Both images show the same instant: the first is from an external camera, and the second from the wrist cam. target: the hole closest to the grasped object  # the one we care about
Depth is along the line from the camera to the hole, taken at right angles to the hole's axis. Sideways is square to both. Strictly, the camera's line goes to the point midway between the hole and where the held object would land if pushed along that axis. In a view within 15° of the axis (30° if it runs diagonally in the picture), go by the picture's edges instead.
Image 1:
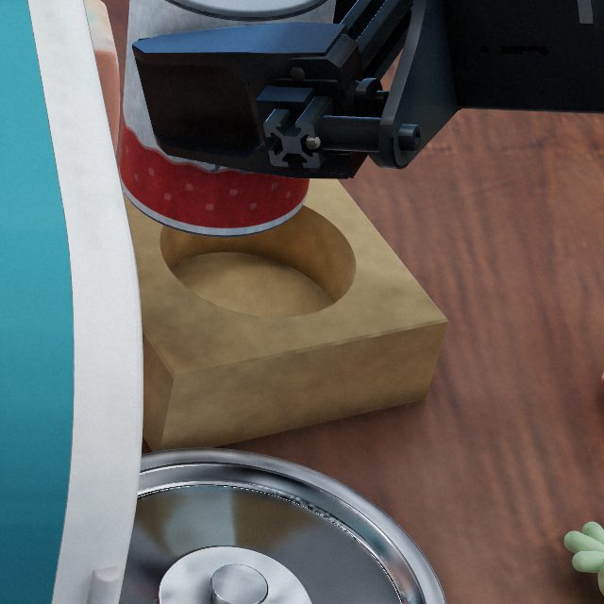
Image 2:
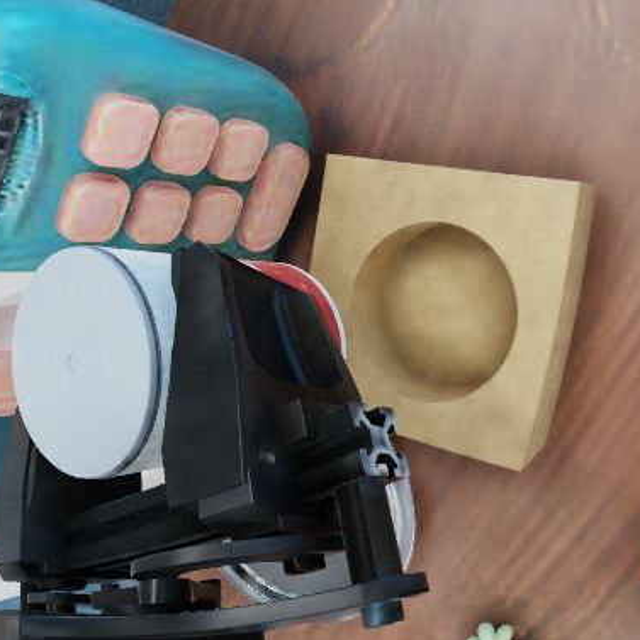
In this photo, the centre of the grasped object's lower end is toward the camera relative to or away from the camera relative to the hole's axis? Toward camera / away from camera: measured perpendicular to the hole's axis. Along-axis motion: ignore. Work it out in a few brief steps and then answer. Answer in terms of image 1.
Image 1: leading end at (213, 182), hole at (258, 252)
Image 2: leading end at (273, 350), hole at (429, 313)
Let g be the gap along the axis, d the offset away from image 1's camera, and s the offset to the right in image 1
s ≈ -14.0 mm
In image 1 it looks 13.5 mm out along the axis: 0.79 g + 0.61 d + 0.01 s = 13.5
In image 2 it looks 39.0 mm out along the axis: 0.41 g - 0.8 d - 0.45 s = 39.0
Solving: g = 35.0 mm, d = -22.9 mm
Final answer: Toward
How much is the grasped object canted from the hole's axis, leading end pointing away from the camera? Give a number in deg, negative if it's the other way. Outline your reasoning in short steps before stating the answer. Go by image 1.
If it were straight, the grasped object would be seen about 54° from end-on
It's seen about 55° from end-on
Its rear end leans 55 - 54 = 1° away from the camera, so its leading end points toward the camera
Final answer: -1
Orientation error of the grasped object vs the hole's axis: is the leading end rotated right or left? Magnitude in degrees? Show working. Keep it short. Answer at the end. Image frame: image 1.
Leading end at (213, 182)
30 mm back along its center line: (224, 73)
If it were straight, that would be at (234, 76)
The difference has a component of 9.8 px left
At about 4.47 px/mm, that's 9.8 / 4.47 = 2.2 mm
Its rear end leans asin(2.2 / 30) = 4° that way, so its leading end points right
Final answer: Right, 4 deg
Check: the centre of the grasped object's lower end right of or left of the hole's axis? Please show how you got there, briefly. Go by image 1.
Leading end at (213, 182), hole at (258, 252)
Gap along the axis ≈ 35.2 mm
Pushed straight in, it lands at (190, 297)
Its miss has a component of 57.1 px left
Scale that way ≈ 4.07 px/mm
Offset = 57.1 / 4.07 = 14.0 mm
Final answer: Left
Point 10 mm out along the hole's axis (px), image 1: (265, 220)
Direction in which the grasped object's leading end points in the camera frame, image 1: [-0.11, 0.78, 0.61]
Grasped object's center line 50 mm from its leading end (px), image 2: (112, 361)
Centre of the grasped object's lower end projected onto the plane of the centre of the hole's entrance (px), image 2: (345, 333)
